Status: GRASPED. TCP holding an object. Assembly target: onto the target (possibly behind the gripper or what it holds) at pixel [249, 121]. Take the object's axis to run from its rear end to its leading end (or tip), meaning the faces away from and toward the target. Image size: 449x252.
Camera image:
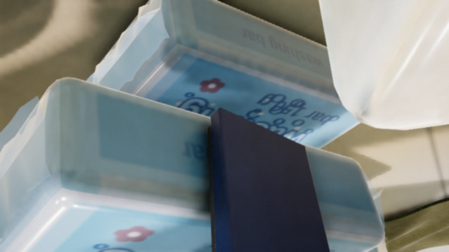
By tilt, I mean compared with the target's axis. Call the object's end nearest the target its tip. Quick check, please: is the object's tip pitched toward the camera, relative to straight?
No

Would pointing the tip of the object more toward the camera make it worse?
No
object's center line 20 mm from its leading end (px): (197, 233)
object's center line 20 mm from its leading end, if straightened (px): (197, 235)
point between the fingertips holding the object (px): (189, 193)

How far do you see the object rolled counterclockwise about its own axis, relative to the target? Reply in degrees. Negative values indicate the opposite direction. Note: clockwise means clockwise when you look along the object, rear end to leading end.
-0.6
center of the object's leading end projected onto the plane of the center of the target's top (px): (174, 83)
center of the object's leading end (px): (187, 167)

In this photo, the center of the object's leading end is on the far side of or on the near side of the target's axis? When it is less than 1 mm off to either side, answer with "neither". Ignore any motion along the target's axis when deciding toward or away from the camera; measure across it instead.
near side

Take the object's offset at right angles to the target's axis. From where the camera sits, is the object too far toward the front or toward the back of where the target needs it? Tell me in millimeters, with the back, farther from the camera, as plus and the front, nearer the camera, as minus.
-33 mm
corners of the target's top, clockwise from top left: (177, 47), (377, 114), (294, 168), (101, 129)
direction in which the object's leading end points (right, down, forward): [-0.18, -0.82, 0.55]
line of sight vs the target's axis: 60.4 degrees
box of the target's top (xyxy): [101, 47, 377, 168]

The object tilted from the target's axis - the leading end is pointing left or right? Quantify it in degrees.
left, 0.6 degrees
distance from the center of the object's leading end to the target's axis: 0.040 m
